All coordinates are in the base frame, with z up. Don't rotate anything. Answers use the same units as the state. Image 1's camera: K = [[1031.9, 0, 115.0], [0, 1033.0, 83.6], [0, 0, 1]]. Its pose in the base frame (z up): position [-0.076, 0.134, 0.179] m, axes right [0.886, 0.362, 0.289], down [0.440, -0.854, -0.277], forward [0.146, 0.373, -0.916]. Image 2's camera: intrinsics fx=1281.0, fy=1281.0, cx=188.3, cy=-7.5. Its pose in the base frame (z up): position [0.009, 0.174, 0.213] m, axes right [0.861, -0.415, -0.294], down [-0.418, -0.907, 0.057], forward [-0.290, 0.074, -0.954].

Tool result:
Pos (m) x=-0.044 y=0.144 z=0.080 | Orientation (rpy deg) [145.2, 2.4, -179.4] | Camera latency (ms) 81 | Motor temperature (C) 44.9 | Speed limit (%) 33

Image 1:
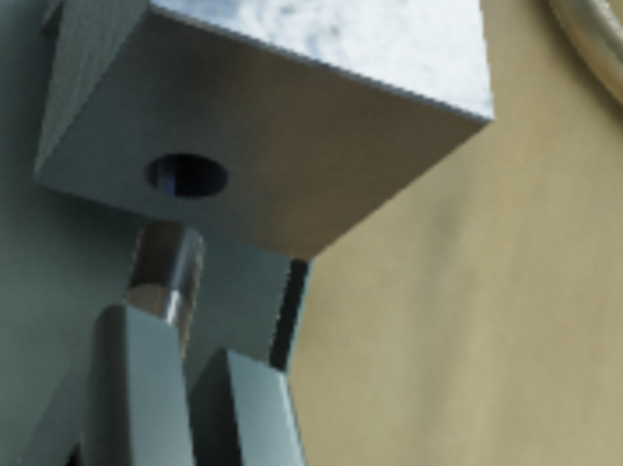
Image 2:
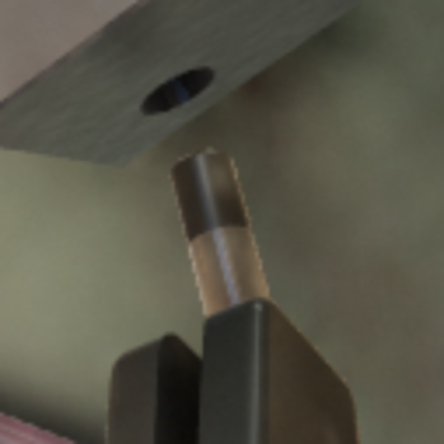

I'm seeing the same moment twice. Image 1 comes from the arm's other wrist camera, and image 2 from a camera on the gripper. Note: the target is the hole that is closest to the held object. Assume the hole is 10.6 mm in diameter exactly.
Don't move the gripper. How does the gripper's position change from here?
x=0.000 y=0.000 z=0.000
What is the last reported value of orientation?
[145.2, 2.4, -179.4]
